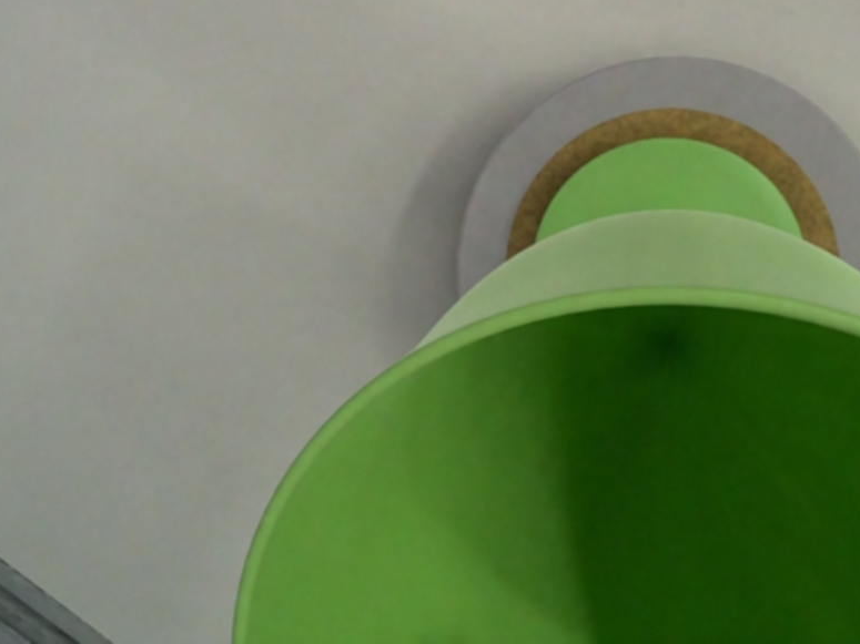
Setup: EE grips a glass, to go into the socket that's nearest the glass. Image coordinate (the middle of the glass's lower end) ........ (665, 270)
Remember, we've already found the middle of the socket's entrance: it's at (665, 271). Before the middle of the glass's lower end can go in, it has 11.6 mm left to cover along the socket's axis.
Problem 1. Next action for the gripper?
Swing the glass's tail end 12° up in the image, pivoting on its leading end. Then guide it straight in.
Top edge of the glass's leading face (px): (664, 137)
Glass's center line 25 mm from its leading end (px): (666, 295)
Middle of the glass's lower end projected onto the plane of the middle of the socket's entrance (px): (665, 269)
